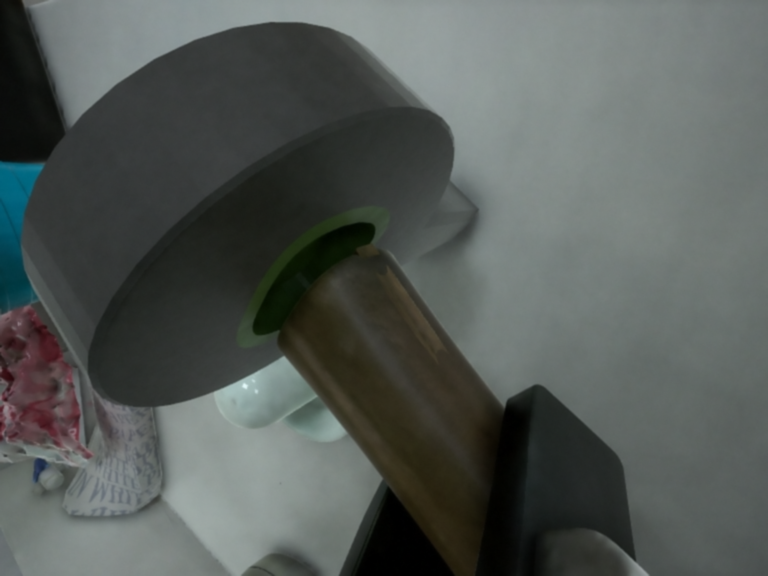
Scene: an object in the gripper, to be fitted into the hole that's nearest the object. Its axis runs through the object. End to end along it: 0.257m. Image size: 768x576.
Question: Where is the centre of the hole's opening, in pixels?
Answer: (315, 282)
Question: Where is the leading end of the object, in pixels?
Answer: (329, 294)
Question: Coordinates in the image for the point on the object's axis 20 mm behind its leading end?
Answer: (384, 363)
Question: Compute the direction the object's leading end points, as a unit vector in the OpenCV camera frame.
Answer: [-0.63, -0.75, 0.21]
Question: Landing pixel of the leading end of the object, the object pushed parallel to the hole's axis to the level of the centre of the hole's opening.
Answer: (320, 283)
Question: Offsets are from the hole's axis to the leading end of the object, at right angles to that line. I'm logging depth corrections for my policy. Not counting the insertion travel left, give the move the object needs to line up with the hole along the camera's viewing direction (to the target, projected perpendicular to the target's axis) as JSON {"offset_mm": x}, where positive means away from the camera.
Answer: {"offset_mm": -3.0}
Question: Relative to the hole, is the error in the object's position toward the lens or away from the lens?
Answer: Away from the lens
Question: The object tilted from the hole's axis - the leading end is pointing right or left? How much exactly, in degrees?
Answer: 1.0° right
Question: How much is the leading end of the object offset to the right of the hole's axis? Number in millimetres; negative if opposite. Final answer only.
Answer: 0.6
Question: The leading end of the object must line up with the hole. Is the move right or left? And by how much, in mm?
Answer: 0.6 mm left
